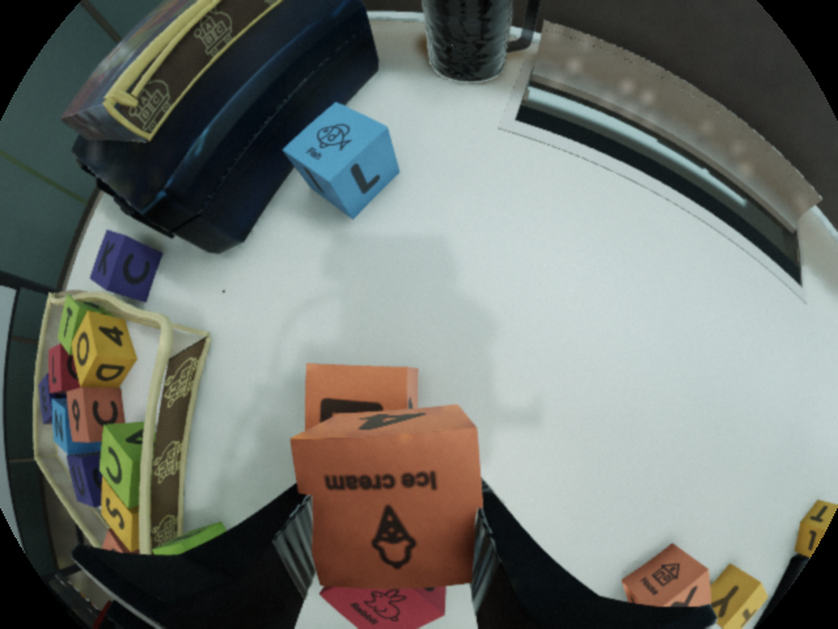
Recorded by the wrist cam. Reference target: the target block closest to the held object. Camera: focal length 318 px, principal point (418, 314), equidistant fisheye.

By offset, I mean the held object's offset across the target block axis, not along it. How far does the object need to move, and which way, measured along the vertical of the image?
18.2 mm toward the top

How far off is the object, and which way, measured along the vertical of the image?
18.2 mm toward the bottom

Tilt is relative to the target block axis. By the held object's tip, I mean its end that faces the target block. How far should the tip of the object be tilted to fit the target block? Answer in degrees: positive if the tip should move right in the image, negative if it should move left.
+4°

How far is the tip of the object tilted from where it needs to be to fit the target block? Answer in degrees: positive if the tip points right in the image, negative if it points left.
-4°

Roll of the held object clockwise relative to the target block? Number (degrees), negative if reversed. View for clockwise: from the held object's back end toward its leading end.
-6

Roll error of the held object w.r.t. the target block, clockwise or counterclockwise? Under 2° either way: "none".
Counterclockwise

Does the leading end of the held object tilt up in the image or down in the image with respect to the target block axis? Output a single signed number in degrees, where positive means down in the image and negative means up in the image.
-1

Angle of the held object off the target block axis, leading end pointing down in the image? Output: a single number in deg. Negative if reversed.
-1

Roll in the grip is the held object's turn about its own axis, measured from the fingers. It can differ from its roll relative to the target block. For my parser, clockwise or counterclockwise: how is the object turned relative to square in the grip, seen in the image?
counterclockwise

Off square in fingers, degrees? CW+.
-8°

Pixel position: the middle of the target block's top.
(353, 418)

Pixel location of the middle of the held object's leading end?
(403, 467)

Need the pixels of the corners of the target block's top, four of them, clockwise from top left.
(305, 362), (407, 365), (406, 473), (305, 463)

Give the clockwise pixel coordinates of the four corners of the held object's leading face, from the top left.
(338, 413), (458, 403), (467, 513), (353, 520)

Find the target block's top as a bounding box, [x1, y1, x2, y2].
[305, 362, 407, 473]

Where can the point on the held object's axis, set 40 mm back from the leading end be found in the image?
(393, 507)

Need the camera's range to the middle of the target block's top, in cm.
14.9 cm

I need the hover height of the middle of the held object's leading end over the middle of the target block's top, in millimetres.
12.6 mm

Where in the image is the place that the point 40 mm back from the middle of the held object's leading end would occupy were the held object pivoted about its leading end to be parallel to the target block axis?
(383, 505)

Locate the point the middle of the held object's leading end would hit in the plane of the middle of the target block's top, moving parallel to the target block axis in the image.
(407, 459)

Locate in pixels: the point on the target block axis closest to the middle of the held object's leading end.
(344, 422)
